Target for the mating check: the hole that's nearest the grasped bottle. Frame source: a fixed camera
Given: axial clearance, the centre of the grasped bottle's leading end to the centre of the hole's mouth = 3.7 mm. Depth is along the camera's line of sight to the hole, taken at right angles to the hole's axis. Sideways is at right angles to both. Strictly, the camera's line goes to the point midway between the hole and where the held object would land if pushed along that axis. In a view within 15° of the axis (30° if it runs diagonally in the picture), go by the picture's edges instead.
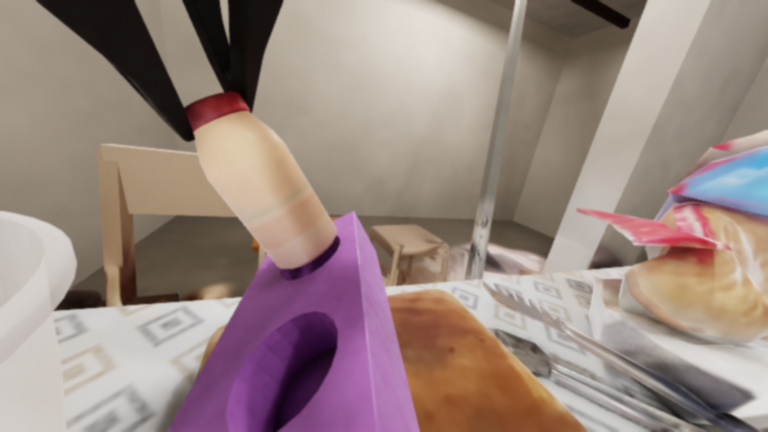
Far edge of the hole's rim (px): [303, 245]
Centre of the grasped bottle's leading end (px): [309, 248]
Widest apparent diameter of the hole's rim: 71 px
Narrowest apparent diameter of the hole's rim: 27 px

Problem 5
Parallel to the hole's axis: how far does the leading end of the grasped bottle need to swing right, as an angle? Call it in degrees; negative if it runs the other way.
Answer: 0
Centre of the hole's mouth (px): [310, 255]
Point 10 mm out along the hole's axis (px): [301, 241]

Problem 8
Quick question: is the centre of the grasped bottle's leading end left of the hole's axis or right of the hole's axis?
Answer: Right
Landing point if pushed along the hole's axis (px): [313, 253]
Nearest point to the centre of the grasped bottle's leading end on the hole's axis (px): [307, 250]
